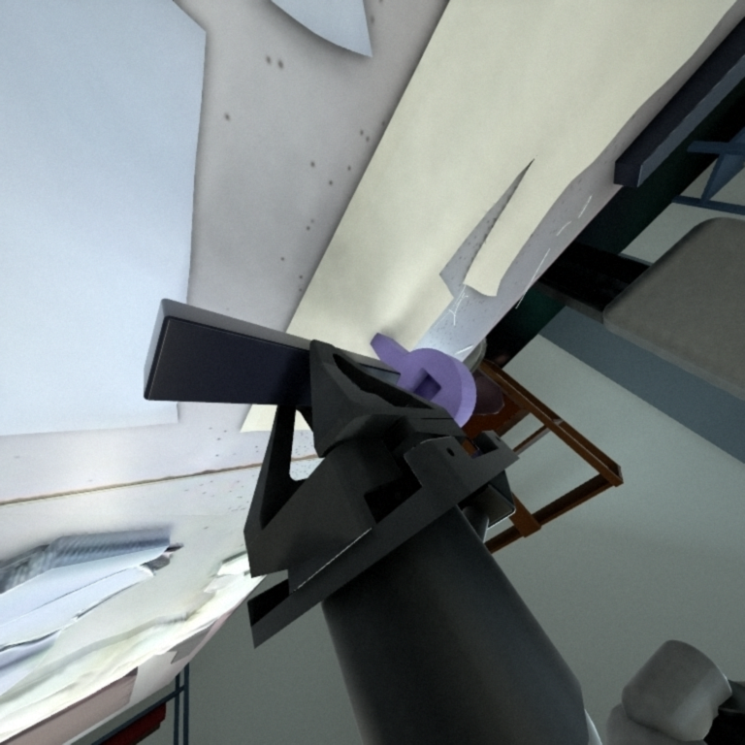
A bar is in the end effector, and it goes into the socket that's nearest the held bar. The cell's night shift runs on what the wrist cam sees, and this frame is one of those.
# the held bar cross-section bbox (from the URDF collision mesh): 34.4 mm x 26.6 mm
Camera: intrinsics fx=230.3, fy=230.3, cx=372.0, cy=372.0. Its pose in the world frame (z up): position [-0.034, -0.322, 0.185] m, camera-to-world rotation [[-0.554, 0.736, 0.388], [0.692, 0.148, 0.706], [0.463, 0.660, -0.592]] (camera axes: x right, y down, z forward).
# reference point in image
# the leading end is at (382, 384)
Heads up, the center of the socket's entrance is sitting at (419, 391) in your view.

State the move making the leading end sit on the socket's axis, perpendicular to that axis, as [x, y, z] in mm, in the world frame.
[-9.0, 0.0, 13.2]

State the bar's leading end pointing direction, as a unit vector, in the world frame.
[0.03, 1.00, -0.05]

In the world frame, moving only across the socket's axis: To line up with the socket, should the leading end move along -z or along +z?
+z

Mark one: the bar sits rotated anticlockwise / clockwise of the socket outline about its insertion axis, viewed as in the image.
anticlockwise

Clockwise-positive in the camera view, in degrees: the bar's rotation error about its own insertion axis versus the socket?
-13°

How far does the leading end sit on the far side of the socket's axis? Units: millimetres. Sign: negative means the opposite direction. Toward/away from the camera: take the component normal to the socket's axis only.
16.0

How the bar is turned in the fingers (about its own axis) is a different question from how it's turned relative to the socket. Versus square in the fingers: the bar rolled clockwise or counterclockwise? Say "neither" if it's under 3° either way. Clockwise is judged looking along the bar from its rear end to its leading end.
counterclockwise

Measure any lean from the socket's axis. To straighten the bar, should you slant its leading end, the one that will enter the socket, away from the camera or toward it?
toward

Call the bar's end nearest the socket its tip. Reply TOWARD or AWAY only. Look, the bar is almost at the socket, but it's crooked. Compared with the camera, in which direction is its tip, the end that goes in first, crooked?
AWAY
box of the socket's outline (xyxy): [399, 366, 442, 416]
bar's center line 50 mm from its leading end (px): (337, 376)
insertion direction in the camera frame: [0.69, 0.15, 0.71]
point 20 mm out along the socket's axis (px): (406, 389)
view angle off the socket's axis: 33°
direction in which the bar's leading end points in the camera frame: [0.65, 0.14, 0.74]
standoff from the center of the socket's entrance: 33.6 mm
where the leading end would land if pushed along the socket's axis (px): (405, 388)
